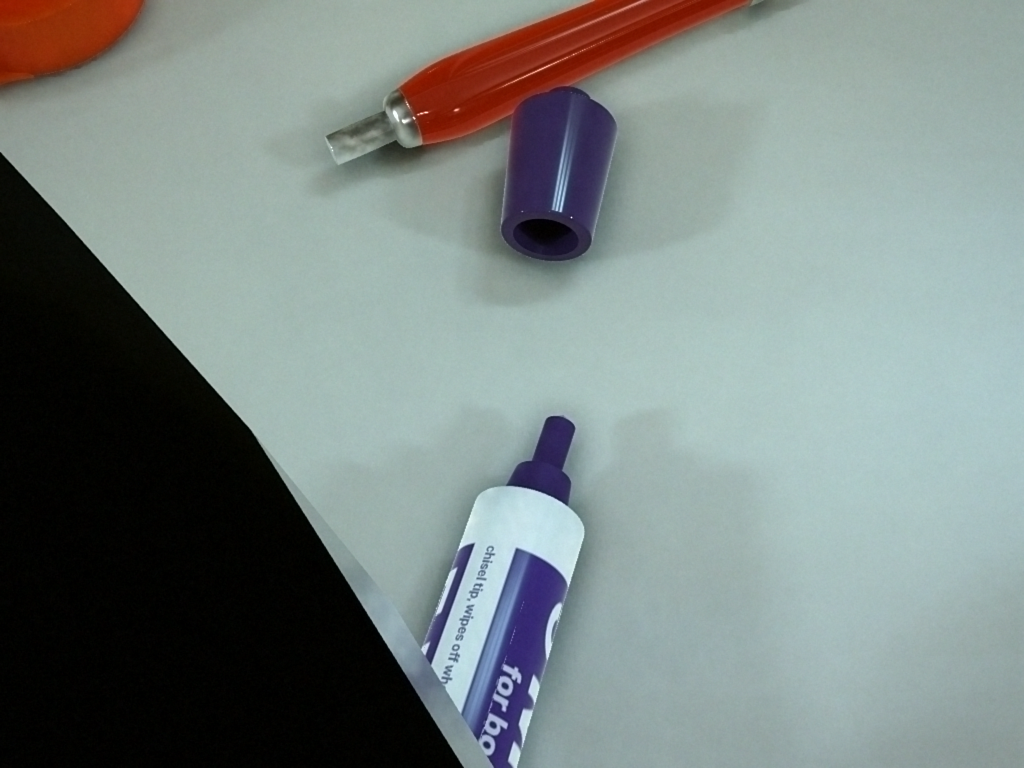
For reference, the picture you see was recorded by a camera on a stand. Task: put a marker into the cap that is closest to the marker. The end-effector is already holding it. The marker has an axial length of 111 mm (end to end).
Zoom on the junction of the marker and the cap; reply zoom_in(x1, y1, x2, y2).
zoom_in(310, 140, 840, 670)
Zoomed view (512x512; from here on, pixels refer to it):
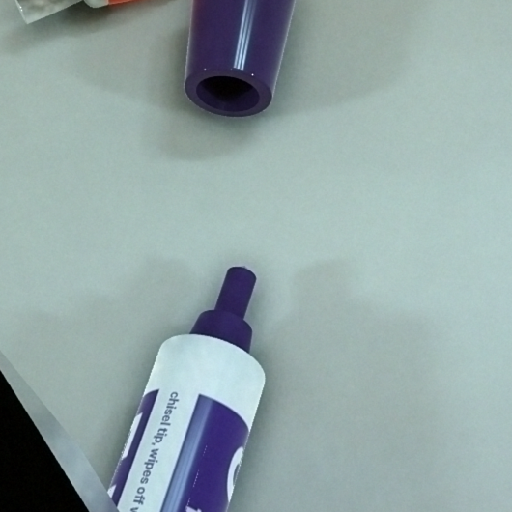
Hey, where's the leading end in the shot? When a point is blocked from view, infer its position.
(244,265)
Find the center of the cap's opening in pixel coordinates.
(227,94)
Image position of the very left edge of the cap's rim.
(195,89)
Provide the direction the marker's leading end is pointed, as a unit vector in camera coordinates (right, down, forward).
[0.29, -0.78, 0.56]
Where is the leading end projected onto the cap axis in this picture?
(200,256)
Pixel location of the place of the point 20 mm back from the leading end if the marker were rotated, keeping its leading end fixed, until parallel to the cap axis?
(227,381)
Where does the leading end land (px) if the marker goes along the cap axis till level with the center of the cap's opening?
(269,103)
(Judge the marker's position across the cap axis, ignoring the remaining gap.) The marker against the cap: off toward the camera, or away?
away
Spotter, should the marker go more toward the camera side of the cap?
Yes
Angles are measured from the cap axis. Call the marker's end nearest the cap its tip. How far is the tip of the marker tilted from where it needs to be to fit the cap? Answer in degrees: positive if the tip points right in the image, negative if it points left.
+8°
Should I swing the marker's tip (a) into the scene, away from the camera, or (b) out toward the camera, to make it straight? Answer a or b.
b
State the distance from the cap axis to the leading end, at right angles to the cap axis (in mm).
7
